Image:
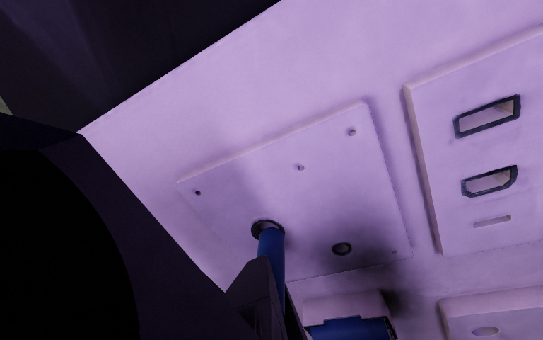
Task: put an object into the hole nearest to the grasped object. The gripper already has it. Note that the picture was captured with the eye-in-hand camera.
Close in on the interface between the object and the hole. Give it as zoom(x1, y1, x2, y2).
zoom(230, 190, 330, 290)
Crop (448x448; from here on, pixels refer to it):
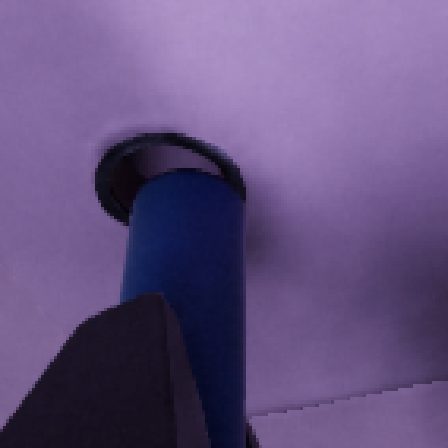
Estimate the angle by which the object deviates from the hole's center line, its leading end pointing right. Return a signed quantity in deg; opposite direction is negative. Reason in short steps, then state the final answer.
Leading end at (189,210)
10 mm back along its center line: (185,264)
If it were straight, that would be at (181,271)
The difference has a component of 2.3 px right
At about 7.62 px/mm, that's 2.3 / 7.62 = 0.3 mm
Its rear end leans asin(0.3 / 10) = 2° that way, so its leading end points left
Answer: -2
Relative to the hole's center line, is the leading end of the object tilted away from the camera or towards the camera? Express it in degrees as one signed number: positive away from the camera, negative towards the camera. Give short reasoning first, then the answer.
If it were straight, the object would be seen about 50° from end-on
It's seen about 43° from end-on
Its rear end leans 50 - 43 = 7° towards the camera, so its leading end points away from the camera
Answer: 7
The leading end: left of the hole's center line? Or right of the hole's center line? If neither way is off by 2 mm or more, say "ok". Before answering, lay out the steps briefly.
Leading end at (189,210), hole at (168,188)
Gap along the axis ≈ 3.5 mm
Pushed straight in, it lands at (191,191)
Its miss has a component of 22.9 px right
Scale that way ≈ 7.01 px/mm
Offset = 22.9 / 7.01 = 3.3 mm
Answer: right
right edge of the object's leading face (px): (245,217)
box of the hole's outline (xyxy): [110, 145, 227, 228]
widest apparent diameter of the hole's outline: 119 px
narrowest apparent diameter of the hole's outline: 82 px
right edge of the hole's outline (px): (228,196)
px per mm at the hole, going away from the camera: 4.8
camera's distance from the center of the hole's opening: 15.2 cm
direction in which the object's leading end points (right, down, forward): [0.05, -0.44, 0.90]
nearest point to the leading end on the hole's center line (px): (165,207)
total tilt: 8 degrees
